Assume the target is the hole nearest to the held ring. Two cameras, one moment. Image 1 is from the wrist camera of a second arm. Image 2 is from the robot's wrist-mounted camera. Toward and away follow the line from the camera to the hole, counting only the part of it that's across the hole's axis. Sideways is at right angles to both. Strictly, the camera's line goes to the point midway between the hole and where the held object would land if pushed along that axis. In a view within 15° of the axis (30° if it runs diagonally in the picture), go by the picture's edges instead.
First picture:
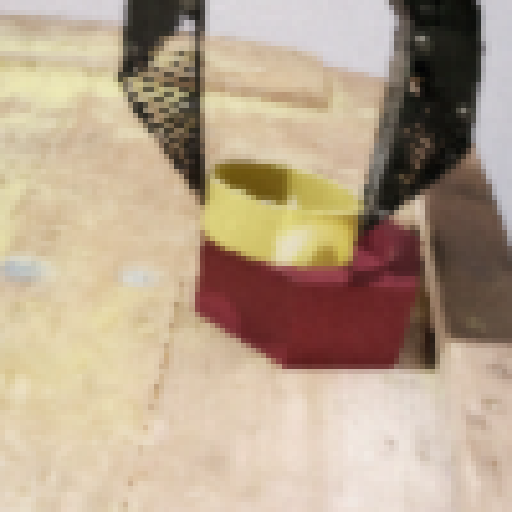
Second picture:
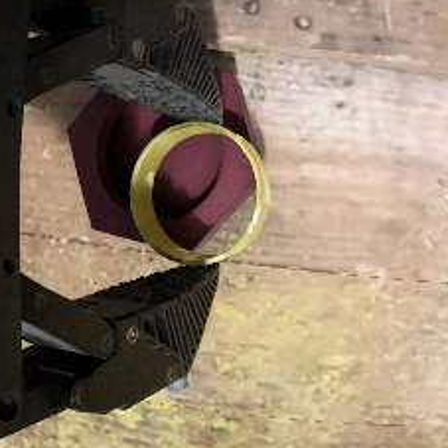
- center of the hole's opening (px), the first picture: (317, 231)
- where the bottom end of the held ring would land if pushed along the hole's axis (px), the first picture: (275, 250)
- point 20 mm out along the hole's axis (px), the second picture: (143, 147)
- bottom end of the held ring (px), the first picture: (277, 239)
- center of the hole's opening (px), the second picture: (158, 151)
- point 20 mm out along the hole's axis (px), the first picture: (326, 182)

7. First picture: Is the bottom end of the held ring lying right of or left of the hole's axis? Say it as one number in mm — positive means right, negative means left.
-13.5

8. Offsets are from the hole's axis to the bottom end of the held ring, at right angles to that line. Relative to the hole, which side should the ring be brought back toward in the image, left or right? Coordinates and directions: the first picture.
Right
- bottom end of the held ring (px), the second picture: (207, 193)
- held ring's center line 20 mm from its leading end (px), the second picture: (193, 193)

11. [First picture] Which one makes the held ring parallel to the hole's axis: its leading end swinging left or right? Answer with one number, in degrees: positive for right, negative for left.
0.4
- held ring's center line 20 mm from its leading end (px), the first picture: (285, 186)
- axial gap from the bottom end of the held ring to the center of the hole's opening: 4.5 mm
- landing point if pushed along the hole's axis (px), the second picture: (209, 193)

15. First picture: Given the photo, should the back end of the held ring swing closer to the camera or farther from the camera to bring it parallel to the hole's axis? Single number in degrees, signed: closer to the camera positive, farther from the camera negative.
4.4

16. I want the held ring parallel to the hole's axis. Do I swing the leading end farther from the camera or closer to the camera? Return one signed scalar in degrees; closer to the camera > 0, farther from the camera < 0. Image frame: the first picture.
-4.4

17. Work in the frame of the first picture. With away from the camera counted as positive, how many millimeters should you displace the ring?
24.4 mm

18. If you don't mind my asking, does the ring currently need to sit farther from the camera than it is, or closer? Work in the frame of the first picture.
farther

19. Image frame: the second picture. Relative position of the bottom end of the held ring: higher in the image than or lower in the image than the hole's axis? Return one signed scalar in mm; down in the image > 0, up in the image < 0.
17.3

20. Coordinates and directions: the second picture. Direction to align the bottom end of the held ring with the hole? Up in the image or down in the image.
up
